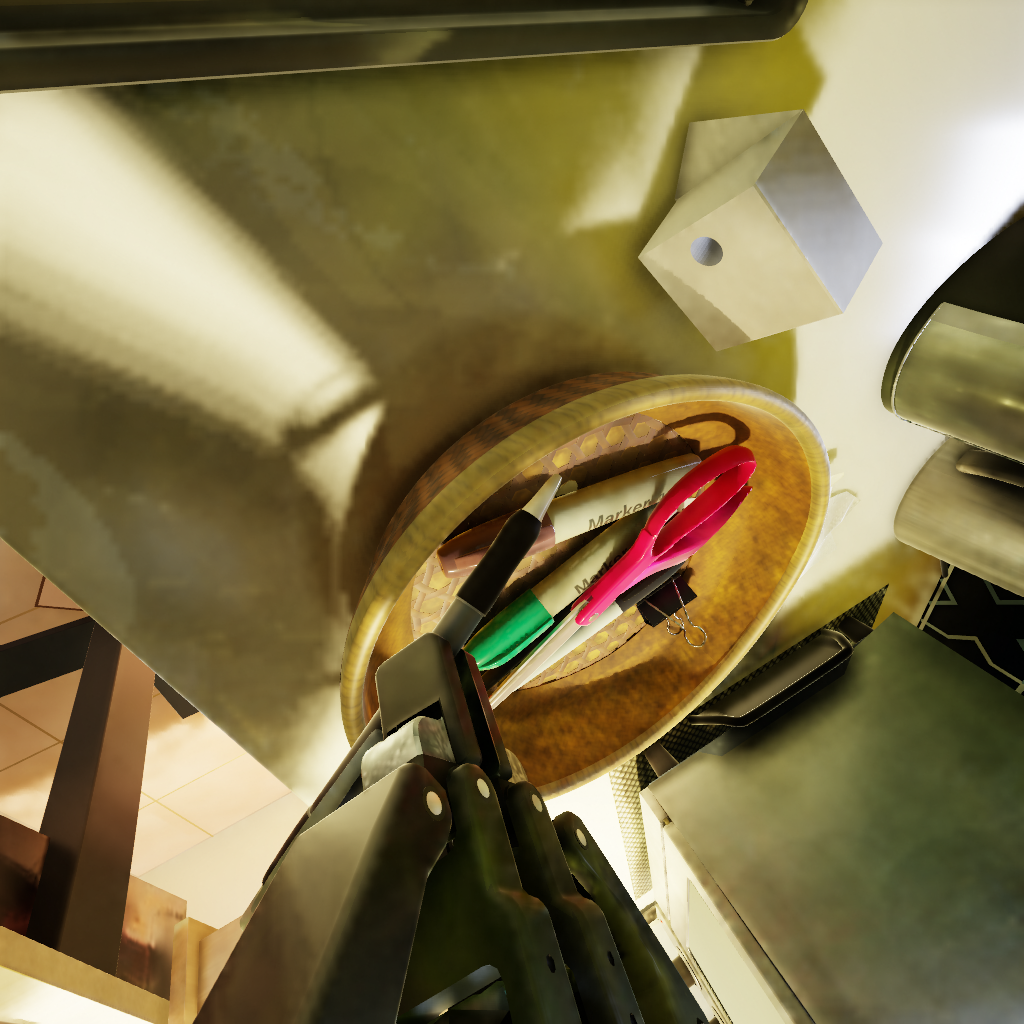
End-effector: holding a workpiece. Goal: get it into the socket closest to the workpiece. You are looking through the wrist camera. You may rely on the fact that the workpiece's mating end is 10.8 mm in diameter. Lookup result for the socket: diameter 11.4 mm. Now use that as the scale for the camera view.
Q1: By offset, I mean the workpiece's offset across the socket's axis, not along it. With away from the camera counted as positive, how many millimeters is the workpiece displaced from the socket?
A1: 6.1 mm
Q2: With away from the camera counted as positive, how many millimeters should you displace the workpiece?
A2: -6.1 mm
